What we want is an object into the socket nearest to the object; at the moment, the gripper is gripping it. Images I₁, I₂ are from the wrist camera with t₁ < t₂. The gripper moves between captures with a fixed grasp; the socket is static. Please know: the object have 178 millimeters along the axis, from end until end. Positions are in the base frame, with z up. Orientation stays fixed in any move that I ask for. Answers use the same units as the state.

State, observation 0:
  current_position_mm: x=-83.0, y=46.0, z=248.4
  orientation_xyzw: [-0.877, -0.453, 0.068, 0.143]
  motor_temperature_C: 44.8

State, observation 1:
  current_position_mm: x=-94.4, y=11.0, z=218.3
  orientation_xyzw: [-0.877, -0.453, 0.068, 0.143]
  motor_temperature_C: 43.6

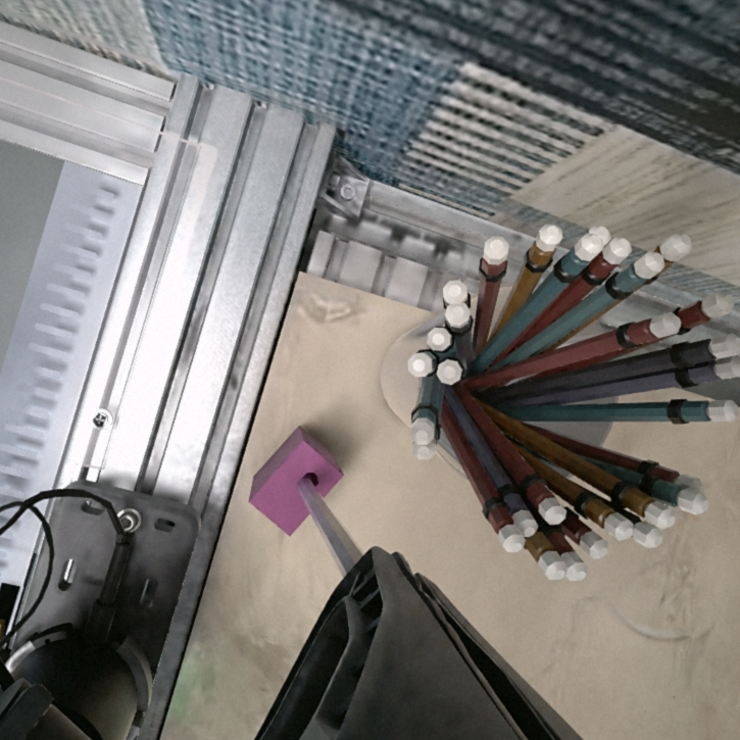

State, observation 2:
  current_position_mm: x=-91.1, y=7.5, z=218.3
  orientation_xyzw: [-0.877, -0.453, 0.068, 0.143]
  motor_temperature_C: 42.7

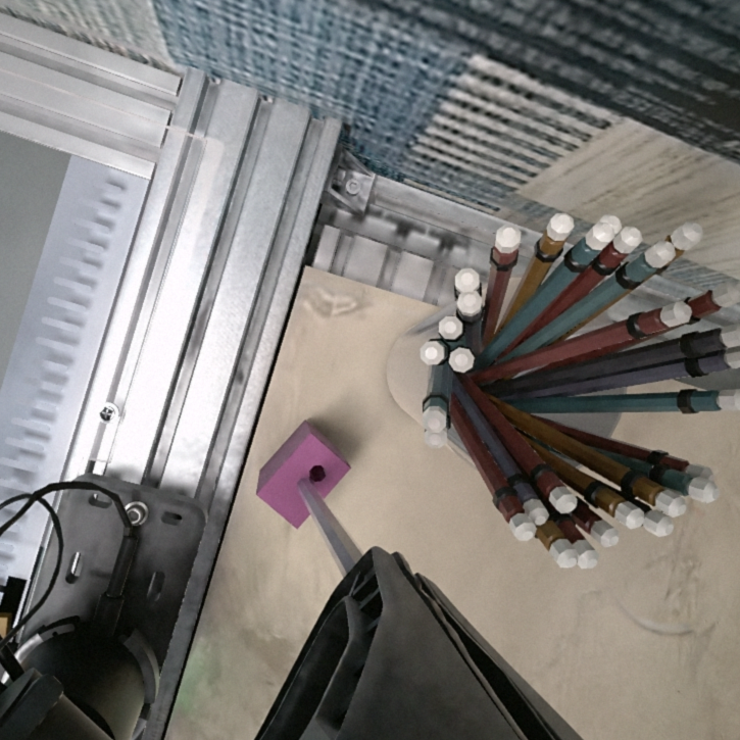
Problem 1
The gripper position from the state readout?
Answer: x=-91.1, y=7.5, z=218.3

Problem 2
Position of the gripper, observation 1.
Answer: x=-94.4, y=11.0, z=218.3
